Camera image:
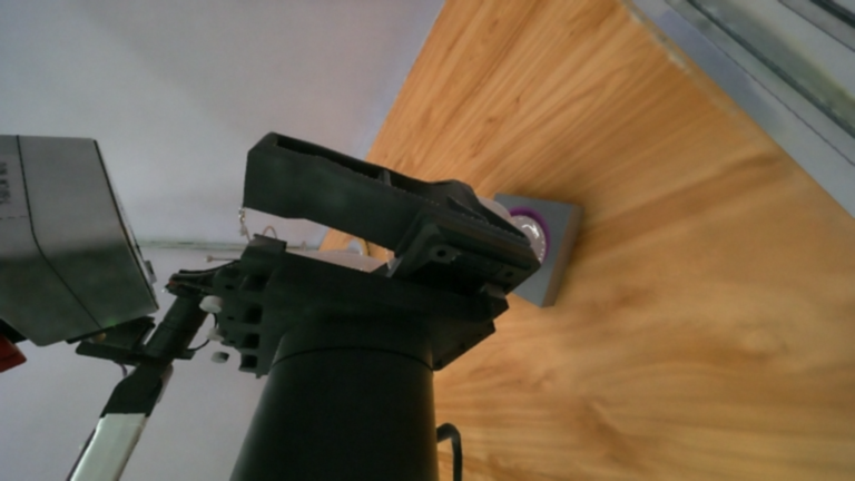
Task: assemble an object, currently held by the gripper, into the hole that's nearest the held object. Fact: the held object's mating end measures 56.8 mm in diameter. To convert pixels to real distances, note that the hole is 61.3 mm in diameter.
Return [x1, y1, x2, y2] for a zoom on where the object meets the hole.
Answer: [490, 210, 630, 350]
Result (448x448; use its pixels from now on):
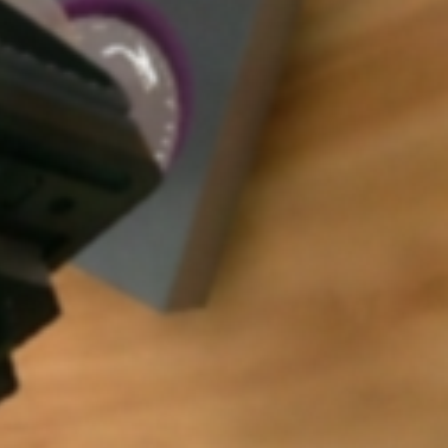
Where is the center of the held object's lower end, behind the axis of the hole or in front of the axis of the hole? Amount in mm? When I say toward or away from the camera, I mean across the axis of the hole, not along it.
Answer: 12.3 mm in front
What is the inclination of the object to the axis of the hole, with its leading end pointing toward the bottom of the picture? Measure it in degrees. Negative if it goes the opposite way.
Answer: 3
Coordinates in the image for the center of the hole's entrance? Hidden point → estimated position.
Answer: (85, 98)
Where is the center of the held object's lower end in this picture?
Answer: (87, 119)
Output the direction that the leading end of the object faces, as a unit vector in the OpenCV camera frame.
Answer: [0.84, 0.11, 0.54]
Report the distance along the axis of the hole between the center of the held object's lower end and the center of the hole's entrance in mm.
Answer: 15.2 mm
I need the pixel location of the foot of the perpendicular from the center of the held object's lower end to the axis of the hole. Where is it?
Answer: (53, 95)
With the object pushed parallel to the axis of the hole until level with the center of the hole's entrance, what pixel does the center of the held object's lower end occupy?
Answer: (119, 121)
